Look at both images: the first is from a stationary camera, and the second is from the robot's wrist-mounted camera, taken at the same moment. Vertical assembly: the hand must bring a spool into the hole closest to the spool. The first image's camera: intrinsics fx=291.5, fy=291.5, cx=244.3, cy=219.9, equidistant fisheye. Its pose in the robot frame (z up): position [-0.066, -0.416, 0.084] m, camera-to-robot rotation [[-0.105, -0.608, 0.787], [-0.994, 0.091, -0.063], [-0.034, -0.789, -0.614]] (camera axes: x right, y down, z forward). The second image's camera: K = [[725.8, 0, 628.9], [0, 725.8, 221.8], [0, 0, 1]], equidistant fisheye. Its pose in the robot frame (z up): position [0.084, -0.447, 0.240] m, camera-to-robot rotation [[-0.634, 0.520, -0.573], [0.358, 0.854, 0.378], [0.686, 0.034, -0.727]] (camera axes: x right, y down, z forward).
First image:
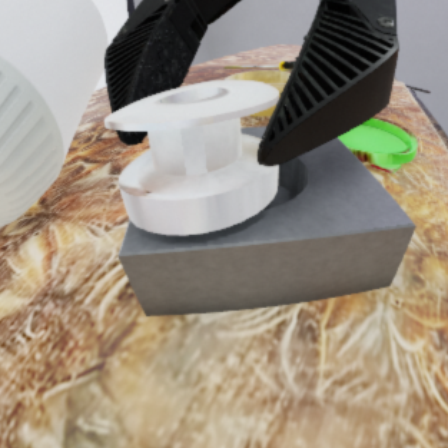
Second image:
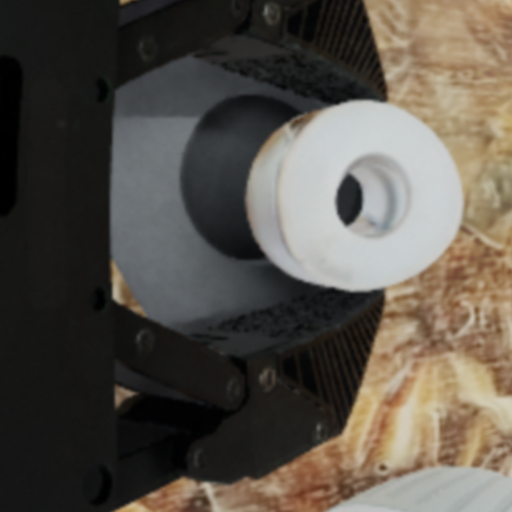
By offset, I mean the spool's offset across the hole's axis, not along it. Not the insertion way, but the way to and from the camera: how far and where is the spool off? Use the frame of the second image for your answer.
18.4 mm too far from the camera

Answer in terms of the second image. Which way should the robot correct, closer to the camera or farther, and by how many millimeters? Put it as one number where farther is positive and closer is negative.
-18.4 mm

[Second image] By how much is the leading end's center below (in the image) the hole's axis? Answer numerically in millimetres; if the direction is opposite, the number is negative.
6.5

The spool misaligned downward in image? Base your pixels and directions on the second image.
Yes

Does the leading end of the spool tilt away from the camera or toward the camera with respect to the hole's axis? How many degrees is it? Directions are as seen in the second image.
0°
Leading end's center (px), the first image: (199, 184)
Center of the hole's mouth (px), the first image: (239, 172)
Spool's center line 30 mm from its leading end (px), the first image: (188, 97)
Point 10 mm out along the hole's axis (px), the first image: (237, 149)
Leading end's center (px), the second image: (334, 200)
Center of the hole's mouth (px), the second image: (271, 179)
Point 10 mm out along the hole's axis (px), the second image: (280, 178)
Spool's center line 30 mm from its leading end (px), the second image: (373, 200)
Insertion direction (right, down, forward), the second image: [-0.69, -0.03, 0.73]
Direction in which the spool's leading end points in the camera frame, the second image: [-0.68, -0.03, 0.73]
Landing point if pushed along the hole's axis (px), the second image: (330, 200)
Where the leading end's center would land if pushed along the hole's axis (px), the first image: (200, 194)

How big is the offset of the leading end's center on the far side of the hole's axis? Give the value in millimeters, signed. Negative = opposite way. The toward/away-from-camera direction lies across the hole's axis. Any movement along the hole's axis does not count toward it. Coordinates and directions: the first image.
-12.8

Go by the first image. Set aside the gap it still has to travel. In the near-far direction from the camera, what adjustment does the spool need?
Move it farther from the camera.
